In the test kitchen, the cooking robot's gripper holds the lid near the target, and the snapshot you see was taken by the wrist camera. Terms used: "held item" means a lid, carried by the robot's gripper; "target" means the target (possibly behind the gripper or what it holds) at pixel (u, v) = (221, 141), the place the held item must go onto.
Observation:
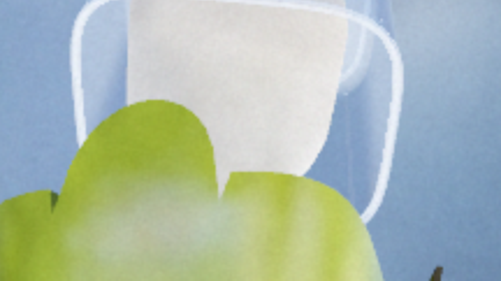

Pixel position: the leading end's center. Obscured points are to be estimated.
[204, 211]
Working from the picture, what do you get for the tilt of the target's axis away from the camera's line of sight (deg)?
48°
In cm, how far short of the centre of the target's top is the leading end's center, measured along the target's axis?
1.36 cm
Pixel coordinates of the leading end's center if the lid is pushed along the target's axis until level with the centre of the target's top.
[217, 128]
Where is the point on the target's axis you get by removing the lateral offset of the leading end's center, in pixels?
[208, 225]
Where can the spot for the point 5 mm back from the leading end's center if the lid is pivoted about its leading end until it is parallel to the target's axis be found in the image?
[198, 246]
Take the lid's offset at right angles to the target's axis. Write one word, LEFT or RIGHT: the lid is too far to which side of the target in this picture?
LEFT
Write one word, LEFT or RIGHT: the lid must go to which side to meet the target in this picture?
RIGHT
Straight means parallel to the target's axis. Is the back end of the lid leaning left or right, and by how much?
Right, 5°
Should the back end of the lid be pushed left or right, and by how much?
Left, 5°
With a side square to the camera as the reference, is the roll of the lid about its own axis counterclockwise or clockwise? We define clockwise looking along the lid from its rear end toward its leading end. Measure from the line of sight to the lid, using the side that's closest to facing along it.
Counterclockwise
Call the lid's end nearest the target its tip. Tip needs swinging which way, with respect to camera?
Away from the camera.
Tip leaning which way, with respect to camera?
Toward the camera.
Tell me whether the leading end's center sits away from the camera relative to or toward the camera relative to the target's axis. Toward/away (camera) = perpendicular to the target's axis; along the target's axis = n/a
Toward
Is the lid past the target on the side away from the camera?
No
